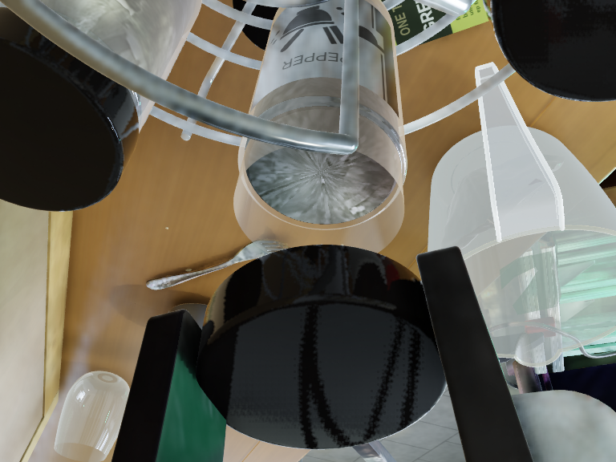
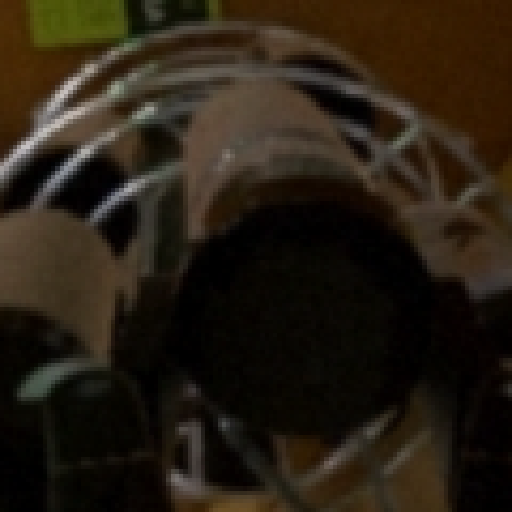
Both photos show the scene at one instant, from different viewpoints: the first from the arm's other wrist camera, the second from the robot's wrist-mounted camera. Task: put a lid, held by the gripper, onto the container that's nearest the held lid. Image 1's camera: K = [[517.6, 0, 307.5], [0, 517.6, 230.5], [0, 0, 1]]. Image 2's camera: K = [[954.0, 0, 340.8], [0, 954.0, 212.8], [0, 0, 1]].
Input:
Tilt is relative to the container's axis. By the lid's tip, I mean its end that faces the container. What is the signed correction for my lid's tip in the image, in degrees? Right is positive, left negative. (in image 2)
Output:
-8.1°
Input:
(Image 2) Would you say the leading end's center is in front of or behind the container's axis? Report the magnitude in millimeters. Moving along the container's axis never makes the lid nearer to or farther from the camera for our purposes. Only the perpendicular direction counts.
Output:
in front, 2.4 mm
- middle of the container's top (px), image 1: [321, 173]
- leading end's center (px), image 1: [320, 331]
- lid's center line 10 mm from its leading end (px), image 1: [322, 374]
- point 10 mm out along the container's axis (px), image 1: [319, 200]
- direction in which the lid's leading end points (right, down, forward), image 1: [-0.02, -0.63, 0.78]
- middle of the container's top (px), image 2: [286, 225]
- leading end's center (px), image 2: [306, 293]
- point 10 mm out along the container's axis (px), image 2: [291, 239]
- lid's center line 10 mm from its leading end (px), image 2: [306, 321]
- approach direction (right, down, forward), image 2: [-0.16, -0.29, 0.94]
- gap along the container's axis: 45.7 mm
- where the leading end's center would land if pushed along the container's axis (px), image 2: [279, 217]
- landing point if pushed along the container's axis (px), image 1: [329, 178]
